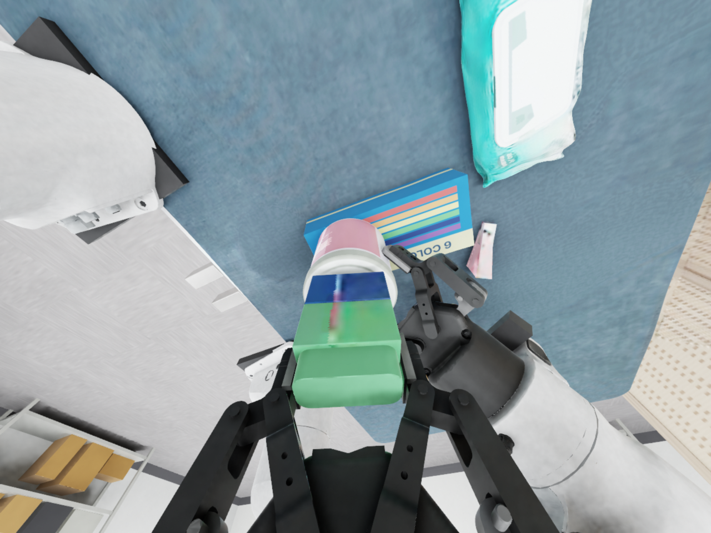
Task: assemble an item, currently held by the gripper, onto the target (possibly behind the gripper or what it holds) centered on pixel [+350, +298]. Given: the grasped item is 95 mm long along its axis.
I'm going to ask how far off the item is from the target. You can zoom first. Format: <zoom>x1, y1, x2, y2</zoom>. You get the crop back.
<zoom>220, 190, 540, 510</zoom>
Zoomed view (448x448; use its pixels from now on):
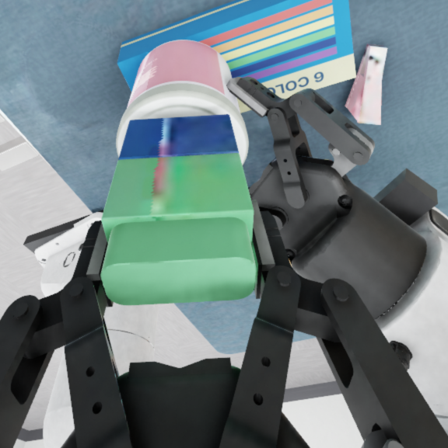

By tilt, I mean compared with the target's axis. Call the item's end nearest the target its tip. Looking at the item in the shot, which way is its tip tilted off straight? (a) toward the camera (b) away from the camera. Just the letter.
b

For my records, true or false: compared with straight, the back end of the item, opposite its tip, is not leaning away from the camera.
True

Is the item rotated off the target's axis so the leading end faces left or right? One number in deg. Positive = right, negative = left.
-1

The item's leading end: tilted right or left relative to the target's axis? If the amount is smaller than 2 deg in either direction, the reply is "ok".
ok

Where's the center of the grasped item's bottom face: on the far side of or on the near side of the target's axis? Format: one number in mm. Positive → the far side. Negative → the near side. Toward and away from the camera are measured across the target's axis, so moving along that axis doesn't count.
-9.1

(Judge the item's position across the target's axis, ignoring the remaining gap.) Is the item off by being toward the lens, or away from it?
Toward the lens, 9.1 mm.

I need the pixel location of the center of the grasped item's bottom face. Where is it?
(182, 156)

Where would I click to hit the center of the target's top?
(182, 151)

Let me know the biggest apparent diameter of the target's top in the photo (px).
131 px

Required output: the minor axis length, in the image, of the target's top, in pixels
102 px

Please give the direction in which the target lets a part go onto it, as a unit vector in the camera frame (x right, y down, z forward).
[0.00, -0.54, 0.84]

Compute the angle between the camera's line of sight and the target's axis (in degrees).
41 deg

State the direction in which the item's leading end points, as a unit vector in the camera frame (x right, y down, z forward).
[-0.02, -0.49, 0.87]

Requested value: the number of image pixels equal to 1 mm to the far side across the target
1.1

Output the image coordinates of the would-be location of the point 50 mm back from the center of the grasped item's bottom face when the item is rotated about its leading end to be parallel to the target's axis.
(180, 220)

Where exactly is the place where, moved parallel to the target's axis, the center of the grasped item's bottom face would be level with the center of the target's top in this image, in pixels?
(183, 141)

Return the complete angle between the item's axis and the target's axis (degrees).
4 deg
